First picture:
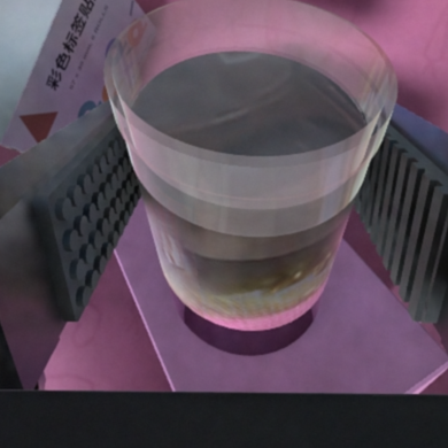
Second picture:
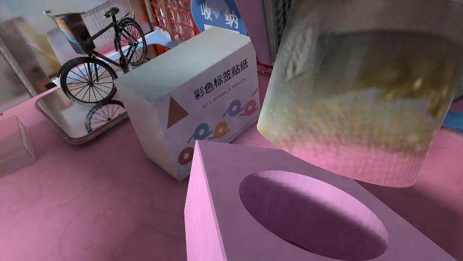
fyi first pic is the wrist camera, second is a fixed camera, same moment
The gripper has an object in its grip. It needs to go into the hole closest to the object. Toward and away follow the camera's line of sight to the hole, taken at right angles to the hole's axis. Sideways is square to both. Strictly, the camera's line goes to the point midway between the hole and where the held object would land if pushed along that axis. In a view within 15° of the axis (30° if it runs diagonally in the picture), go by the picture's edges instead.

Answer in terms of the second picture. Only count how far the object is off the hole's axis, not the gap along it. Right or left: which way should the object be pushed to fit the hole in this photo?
It should be pushed to the left.
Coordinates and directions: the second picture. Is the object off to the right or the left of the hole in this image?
The right
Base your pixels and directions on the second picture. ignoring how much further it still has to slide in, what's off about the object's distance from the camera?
it's too close
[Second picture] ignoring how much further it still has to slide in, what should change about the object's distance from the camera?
make it farther
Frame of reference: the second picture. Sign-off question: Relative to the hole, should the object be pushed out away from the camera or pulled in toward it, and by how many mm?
Out away from the camera, 2.7 mm
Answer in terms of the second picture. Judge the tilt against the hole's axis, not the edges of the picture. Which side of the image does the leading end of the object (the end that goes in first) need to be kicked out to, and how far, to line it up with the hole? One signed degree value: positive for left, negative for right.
-3°
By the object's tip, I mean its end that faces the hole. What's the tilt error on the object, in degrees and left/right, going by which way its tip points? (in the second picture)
3° left
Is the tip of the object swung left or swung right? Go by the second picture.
It's swung left.
